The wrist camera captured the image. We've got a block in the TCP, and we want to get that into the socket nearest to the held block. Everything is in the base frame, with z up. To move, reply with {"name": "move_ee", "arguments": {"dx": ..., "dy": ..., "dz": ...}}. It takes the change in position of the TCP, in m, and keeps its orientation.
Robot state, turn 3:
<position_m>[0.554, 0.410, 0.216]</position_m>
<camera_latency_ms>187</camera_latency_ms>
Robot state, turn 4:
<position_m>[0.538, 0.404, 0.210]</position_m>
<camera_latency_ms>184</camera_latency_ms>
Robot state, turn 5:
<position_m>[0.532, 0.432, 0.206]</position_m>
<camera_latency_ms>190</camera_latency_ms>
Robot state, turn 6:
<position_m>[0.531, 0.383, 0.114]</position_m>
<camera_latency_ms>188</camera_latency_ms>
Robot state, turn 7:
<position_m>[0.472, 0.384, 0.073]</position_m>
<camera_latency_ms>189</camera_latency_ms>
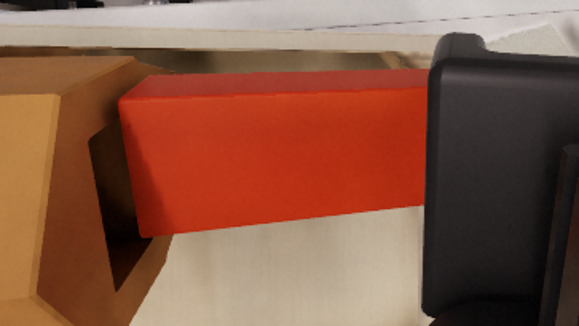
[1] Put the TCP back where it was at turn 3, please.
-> {"name": "move_ee", "arguments": {"dx": 0.082, "dy": 0.026, "dz": 0.143}}
